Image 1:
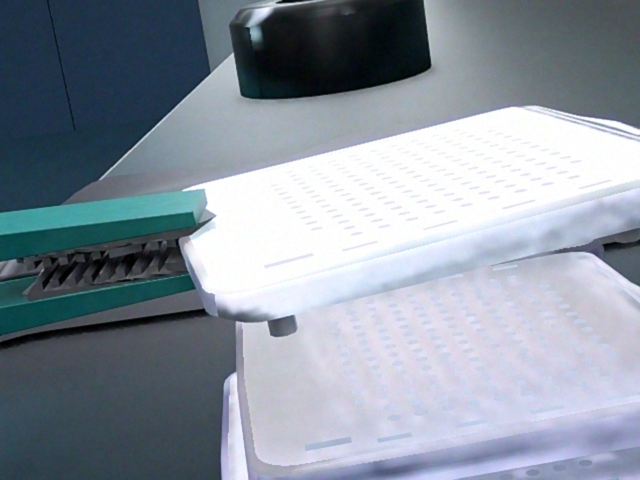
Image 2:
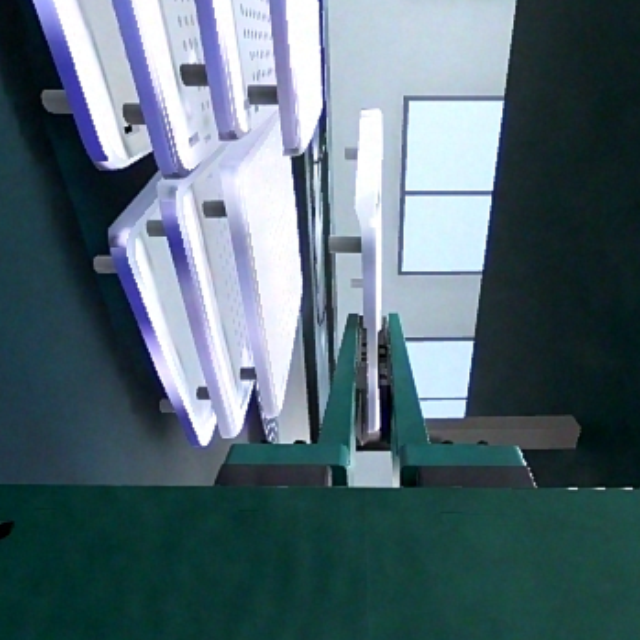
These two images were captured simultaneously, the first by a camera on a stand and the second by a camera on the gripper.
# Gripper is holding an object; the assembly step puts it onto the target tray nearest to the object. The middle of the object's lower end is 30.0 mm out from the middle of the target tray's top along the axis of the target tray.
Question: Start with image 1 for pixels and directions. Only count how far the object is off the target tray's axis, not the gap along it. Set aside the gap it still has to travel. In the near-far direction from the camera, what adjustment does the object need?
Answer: Move it farther from the camera.
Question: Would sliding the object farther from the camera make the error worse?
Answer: No
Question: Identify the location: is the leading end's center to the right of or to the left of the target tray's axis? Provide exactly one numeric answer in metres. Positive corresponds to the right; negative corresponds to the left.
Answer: -0.0088
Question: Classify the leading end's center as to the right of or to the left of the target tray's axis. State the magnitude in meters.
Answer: left, 0.0088 m
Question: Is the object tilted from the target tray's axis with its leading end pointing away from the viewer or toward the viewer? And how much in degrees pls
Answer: 0°
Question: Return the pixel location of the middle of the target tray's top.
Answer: (456, 340)
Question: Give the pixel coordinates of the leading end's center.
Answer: (411, 244)
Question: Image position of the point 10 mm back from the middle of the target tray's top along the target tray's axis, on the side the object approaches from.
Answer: (452, 306)
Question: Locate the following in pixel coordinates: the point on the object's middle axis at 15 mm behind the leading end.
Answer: (400, 189)
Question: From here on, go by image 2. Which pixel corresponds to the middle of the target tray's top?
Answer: (283, 254)
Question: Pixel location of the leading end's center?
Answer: (343, 269)
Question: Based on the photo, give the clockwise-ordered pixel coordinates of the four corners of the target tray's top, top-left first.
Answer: (287, 106), (303, 292), (279, 428), (239, 172)
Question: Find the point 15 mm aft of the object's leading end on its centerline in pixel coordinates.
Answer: (374, 269)
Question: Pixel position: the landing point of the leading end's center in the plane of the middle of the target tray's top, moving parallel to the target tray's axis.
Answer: (281, 269)
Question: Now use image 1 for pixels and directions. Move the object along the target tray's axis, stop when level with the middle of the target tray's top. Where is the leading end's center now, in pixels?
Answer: (425, 350)
